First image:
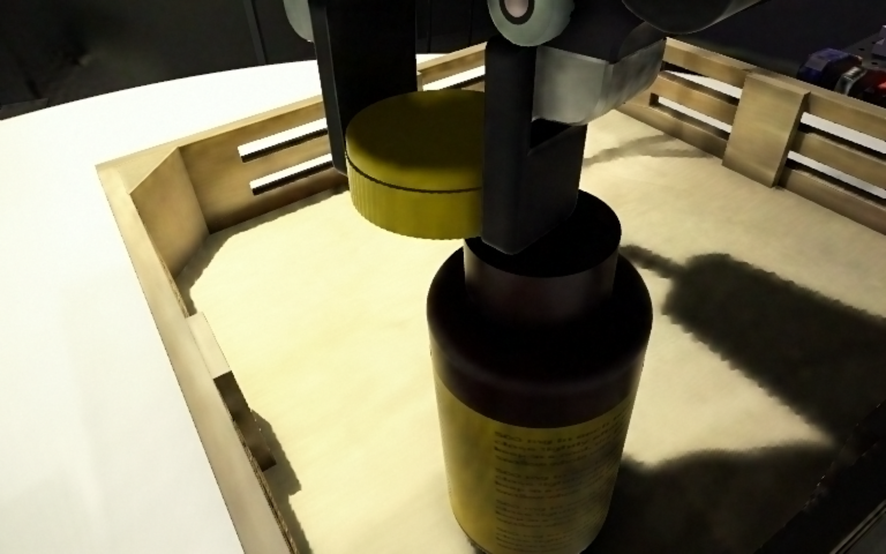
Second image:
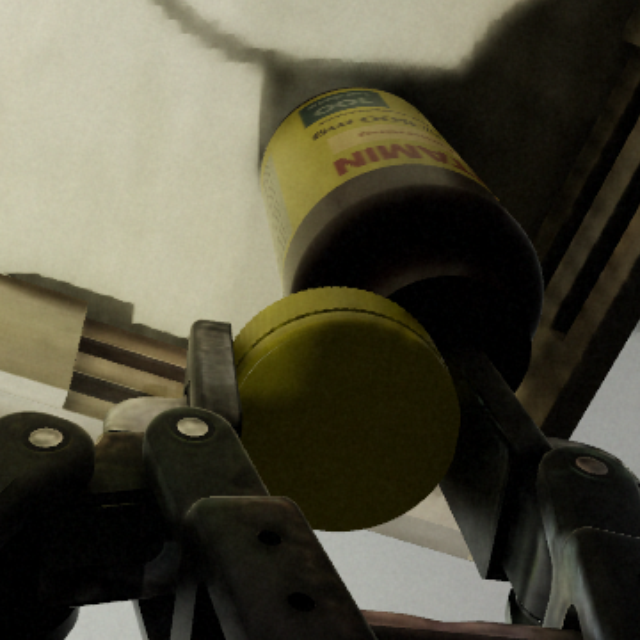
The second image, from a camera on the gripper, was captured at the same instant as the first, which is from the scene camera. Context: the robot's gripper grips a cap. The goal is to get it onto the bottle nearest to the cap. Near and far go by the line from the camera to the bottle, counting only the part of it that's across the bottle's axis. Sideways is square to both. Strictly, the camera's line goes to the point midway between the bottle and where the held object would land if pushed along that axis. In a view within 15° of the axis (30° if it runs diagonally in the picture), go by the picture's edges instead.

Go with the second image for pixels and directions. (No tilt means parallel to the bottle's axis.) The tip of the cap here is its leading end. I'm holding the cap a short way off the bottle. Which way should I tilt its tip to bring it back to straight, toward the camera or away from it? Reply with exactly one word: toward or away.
toward
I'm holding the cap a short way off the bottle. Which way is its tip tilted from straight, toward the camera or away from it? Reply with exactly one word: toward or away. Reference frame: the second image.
away
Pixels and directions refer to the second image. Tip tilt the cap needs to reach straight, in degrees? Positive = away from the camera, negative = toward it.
-4°
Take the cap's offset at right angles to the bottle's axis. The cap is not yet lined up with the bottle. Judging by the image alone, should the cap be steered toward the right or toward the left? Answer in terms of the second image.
Toward the right
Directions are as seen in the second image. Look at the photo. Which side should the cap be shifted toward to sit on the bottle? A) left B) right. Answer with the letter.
B
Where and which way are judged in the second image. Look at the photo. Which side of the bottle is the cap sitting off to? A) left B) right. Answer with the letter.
A
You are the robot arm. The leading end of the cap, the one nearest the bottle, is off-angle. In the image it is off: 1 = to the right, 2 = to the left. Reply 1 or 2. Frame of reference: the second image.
2
